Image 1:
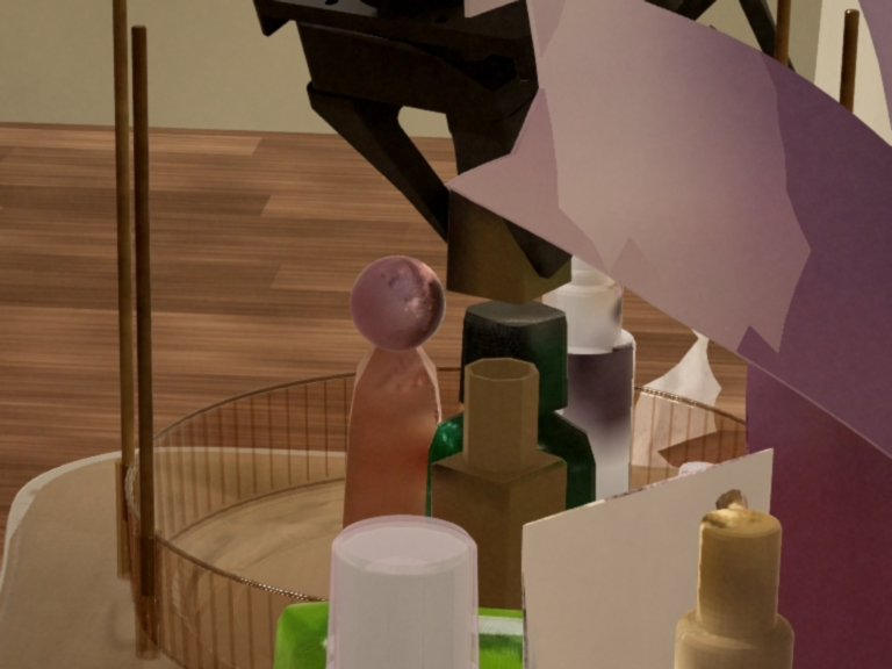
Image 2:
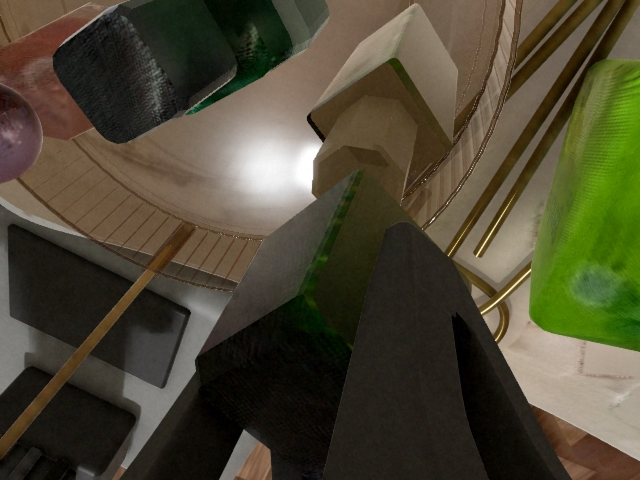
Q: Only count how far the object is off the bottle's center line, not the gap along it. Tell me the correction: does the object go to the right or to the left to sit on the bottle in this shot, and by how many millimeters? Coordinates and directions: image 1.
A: To the left, 1.6 millimeters

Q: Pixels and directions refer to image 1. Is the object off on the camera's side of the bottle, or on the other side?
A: the camera's side

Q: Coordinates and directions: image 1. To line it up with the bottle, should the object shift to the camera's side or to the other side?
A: the other side

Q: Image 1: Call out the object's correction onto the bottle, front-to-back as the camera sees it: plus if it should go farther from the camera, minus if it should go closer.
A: +6.8 mm
